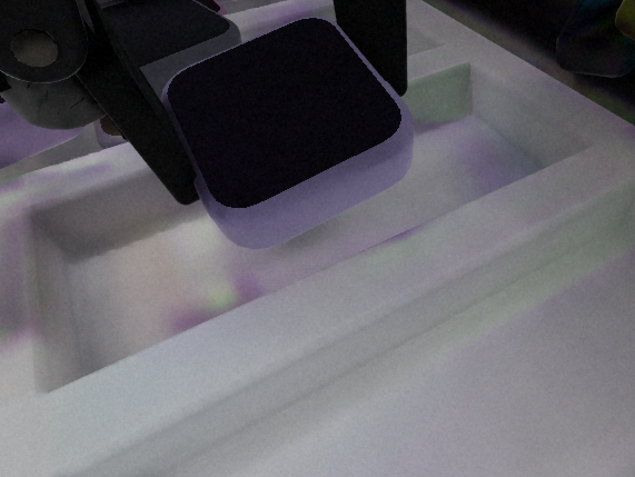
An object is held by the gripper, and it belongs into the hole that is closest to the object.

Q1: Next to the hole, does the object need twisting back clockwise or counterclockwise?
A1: counterclockwise
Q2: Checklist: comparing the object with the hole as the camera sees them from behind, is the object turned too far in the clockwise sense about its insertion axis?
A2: Yes
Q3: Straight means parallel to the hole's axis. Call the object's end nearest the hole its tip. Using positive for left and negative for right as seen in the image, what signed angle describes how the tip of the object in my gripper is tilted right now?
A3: -6°
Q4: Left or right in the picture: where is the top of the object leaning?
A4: Left
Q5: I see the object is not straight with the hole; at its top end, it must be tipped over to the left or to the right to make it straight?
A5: It must be tipped to the right.
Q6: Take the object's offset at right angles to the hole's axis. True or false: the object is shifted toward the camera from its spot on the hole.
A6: False
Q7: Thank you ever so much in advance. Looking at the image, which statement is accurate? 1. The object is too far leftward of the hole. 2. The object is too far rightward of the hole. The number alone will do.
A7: 1
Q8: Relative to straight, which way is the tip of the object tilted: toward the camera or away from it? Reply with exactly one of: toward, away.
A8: away
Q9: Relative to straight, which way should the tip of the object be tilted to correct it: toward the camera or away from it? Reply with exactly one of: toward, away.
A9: toward
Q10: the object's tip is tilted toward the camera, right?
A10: no
